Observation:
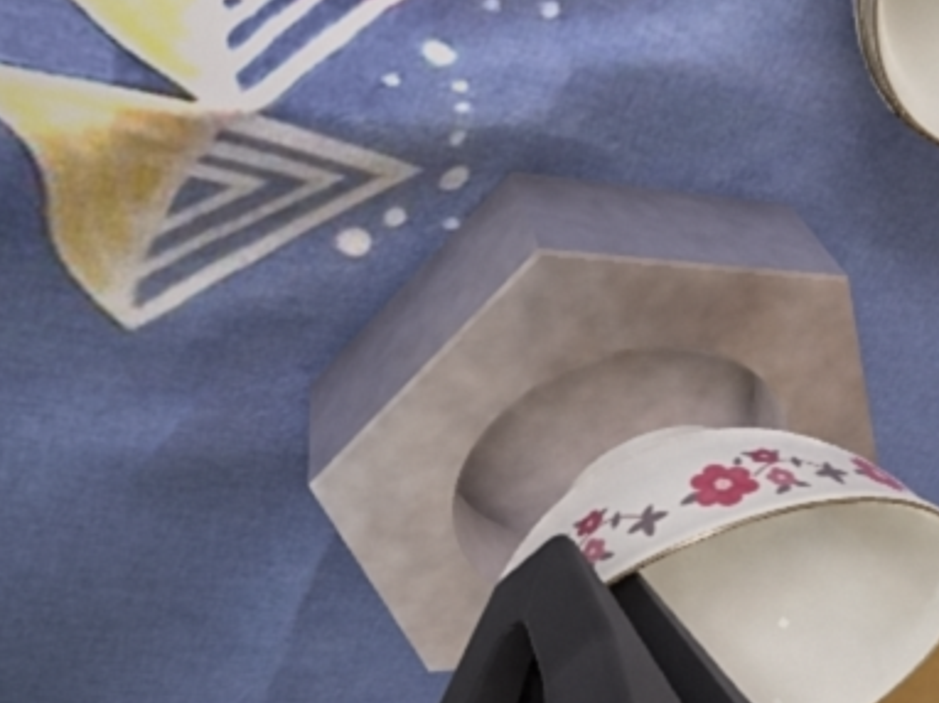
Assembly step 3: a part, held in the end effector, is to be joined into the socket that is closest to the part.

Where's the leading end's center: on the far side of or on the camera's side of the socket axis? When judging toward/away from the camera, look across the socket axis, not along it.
Camera's side

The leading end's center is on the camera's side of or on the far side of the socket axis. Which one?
Camera's side

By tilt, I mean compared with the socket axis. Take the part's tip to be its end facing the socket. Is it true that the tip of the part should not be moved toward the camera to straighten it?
Yes
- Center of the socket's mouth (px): x=628, y=486
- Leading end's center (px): x=654, y=493
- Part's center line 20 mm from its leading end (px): x=691, y=584
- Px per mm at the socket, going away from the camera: 2.9
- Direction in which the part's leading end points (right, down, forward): [-0.33, -0.58, 0.74]
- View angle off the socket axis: 48.1°
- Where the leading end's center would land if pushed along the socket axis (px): x=611, y=383
